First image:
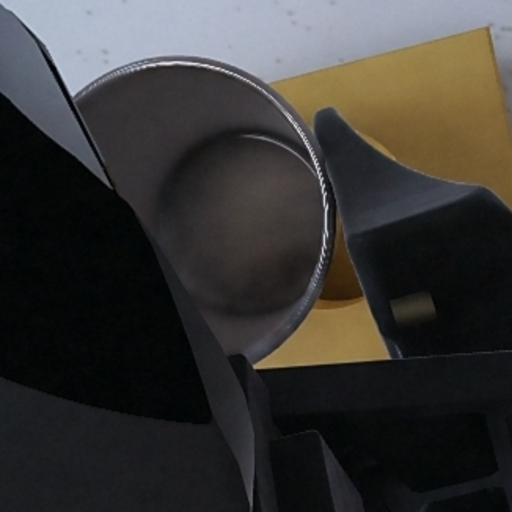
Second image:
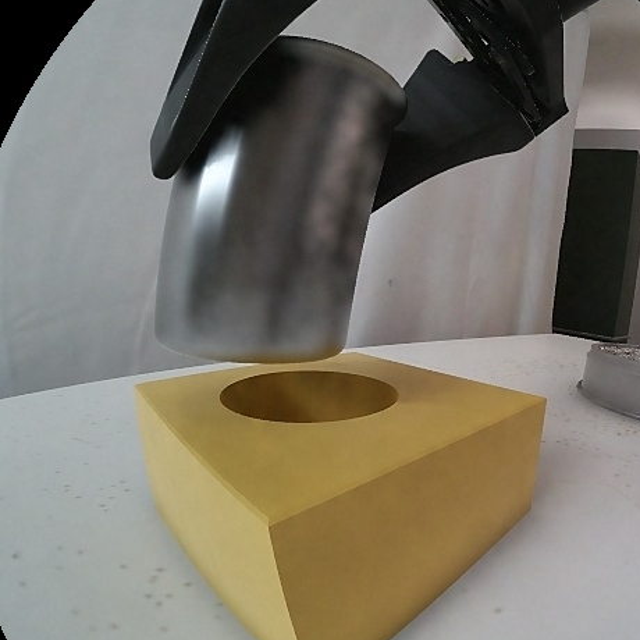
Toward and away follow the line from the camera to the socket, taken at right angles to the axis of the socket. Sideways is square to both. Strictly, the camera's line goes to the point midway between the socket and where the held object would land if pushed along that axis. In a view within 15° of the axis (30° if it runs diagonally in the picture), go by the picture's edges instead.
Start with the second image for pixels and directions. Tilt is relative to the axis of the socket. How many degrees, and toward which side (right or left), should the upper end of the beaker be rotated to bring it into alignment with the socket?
4.1° to the left
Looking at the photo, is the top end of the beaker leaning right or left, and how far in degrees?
Right, 4.1°
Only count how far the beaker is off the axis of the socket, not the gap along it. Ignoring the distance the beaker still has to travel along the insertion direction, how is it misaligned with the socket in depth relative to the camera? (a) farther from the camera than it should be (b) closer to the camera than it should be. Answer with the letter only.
b
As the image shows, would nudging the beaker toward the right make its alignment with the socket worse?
No
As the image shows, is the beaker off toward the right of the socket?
No
